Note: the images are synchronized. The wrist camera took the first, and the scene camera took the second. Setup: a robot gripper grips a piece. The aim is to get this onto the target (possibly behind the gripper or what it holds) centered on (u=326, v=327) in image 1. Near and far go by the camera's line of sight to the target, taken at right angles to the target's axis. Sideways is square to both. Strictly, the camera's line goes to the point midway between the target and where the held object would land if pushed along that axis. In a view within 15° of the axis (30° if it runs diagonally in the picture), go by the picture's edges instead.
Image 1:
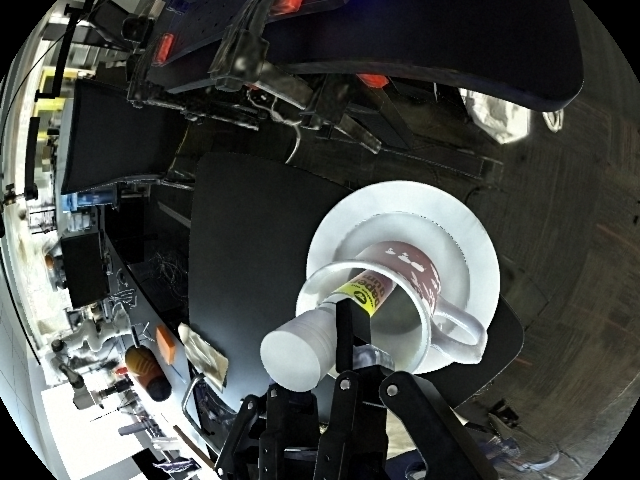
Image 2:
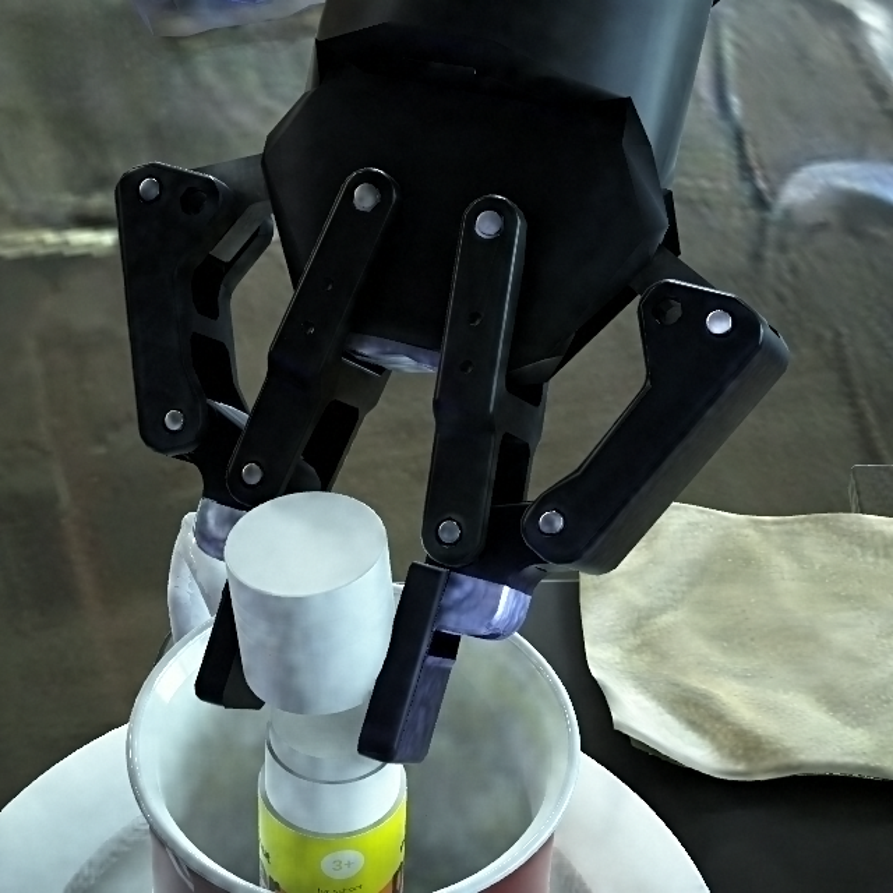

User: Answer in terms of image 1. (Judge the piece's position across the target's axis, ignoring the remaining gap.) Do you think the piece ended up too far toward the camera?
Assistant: Yes
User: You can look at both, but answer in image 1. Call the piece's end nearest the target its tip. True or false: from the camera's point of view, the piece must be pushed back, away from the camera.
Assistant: True
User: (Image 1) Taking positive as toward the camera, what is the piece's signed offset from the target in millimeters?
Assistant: +3 mm
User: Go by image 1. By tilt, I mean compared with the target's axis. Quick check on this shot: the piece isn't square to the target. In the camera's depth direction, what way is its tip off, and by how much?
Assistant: Away from the camera, 6°
